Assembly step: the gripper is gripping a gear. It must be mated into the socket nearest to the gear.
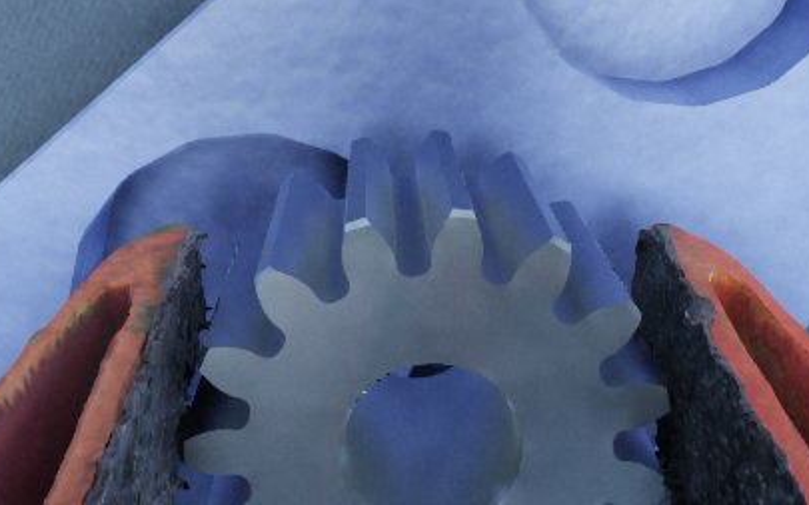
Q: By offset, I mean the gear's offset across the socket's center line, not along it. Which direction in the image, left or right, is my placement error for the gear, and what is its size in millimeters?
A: Right, 19.3 mm
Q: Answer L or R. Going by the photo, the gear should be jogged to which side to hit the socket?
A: L
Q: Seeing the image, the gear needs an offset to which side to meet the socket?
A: The left
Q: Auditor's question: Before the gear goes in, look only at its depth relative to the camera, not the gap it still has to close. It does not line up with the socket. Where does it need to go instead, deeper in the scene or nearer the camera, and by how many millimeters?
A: Deeper in the scene, 6.1 mm
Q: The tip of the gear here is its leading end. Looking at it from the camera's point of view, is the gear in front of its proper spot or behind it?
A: front
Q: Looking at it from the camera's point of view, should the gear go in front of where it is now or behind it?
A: behind
